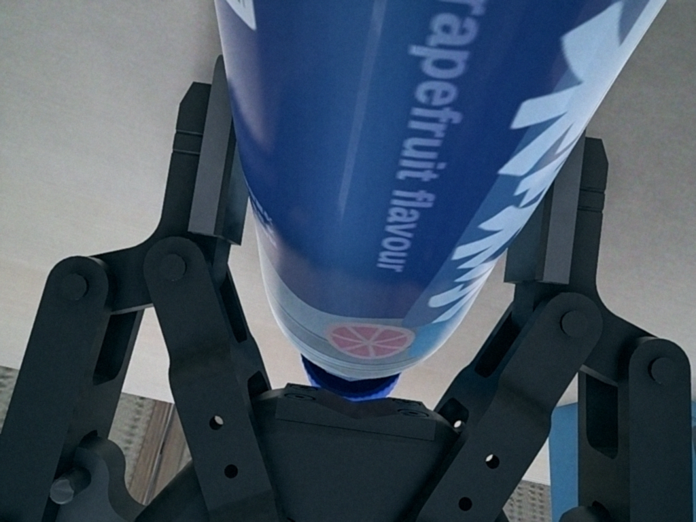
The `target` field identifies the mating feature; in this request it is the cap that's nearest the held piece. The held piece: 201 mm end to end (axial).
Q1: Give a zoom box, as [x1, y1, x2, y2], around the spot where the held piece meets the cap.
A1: [180, 110, 560, 490]
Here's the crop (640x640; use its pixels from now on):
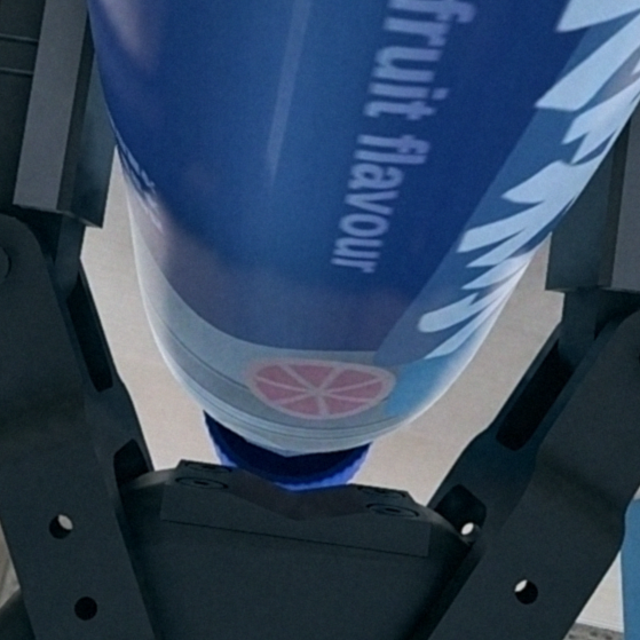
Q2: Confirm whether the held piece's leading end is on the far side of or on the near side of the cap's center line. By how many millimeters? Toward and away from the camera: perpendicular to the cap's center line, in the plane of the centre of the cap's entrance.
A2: 3 mm to the far side
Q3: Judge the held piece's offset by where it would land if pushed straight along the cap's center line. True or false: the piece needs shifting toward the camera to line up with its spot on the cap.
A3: True
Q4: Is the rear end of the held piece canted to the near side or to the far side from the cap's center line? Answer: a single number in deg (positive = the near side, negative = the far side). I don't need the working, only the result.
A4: 1
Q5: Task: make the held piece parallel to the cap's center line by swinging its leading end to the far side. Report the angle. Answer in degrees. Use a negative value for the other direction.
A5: -1
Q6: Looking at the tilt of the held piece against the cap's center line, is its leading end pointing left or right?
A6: Left
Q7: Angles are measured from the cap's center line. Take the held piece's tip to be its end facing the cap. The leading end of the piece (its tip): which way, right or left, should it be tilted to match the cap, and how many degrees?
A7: Right, 3°
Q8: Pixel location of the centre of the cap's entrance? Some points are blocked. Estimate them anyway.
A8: (292, 397)
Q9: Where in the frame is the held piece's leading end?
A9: (294, 380)
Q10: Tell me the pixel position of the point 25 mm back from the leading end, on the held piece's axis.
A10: (303, 335)
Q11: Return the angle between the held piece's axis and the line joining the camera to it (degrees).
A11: 22
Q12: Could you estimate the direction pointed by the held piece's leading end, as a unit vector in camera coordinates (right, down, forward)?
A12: [-0.06, 0.48, 0.88]
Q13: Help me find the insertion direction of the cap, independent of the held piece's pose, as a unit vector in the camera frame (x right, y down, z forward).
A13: [-0.01, 0.50, 0.86]
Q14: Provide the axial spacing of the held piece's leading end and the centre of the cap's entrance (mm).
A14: 3
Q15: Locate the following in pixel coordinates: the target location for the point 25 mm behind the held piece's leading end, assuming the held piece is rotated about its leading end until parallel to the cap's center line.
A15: (296, 332)
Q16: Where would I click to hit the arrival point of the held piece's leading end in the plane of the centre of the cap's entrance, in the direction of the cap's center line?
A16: (294, 385)
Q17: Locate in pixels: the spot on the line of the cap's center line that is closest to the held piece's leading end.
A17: (293, 392)
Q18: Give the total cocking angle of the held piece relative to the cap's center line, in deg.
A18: 3
